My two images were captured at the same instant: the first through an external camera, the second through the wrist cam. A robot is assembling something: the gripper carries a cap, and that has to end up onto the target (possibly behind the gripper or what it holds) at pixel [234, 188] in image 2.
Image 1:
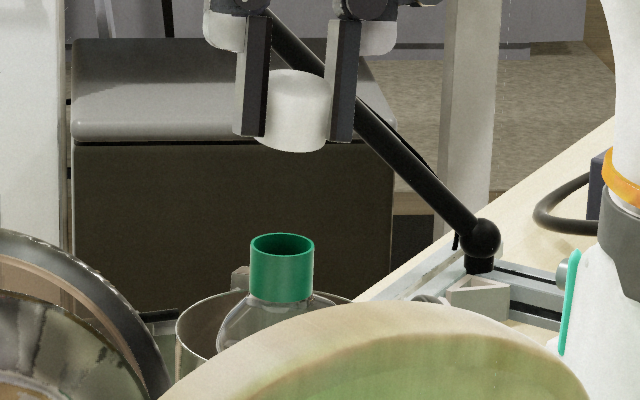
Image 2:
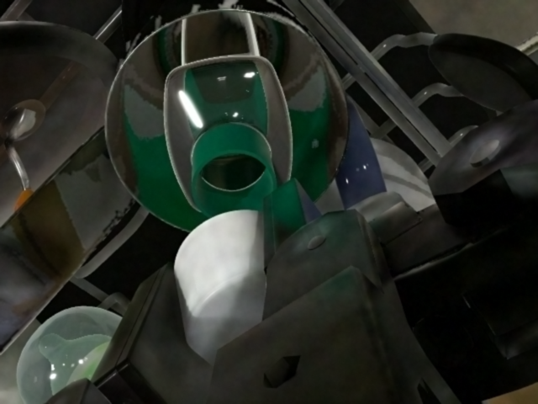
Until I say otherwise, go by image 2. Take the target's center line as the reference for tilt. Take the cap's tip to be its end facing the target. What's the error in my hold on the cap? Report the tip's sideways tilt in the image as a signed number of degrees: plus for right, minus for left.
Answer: -8°

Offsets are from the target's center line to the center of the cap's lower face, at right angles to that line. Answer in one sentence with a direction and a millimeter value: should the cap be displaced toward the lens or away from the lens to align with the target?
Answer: It should be displaced 3.1 mm away from the lens.

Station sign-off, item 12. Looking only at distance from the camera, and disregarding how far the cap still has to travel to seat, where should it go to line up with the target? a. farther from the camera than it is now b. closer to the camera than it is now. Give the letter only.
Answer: a

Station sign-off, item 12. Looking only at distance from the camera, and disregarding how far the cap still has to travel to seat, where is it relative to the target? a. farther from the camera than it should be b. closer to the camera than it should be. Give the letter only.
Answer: b
